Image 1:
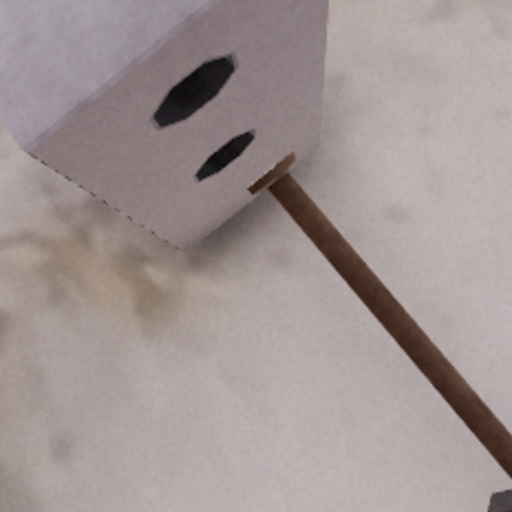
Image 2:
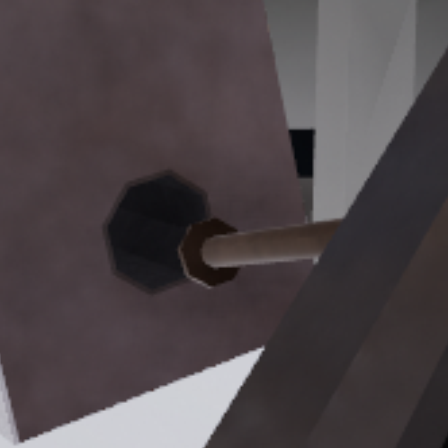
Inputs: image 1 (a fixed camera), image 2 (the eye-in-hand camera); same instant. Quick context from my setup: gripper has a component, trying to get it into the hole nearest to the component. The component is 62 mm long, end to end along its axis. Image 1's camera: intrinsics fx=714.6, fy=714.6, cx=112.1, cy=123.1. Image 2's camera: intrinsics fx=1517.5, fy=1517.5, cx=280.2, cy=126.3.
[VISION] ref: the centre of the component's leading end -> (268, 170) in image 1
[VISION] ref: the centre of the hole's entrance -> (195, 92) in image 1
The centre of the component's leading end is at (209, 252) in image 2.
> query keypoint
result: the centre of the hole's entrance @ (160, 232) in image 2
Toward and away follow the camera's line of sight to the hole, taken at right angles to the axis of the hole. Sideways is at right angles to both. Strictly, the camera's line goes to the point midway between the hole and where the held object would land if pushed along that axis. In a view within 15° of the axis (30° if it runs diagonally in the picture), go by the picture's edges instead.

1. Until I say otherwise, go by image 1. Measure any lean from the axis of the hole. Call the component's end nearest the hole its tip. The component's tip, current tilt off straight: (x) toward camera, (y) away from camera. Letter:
x
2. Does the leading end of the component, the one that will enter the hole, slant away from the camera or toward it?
toward
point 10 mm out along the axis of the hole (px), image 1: (251, 158)
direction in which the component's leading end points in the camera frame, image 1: [-0.62, -0.77, 0.16]
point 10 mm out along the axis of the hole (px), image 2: (205, 247)
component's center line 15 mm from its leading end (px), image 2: (278, 244)
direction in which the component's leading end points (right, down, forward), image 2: [-0.44, 0.12, 0.89]
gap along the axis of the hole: 12.1 mm
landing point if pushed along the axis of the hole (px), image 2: (154, 233)
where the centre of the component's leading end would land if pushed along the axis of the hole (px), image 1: (199, 89)
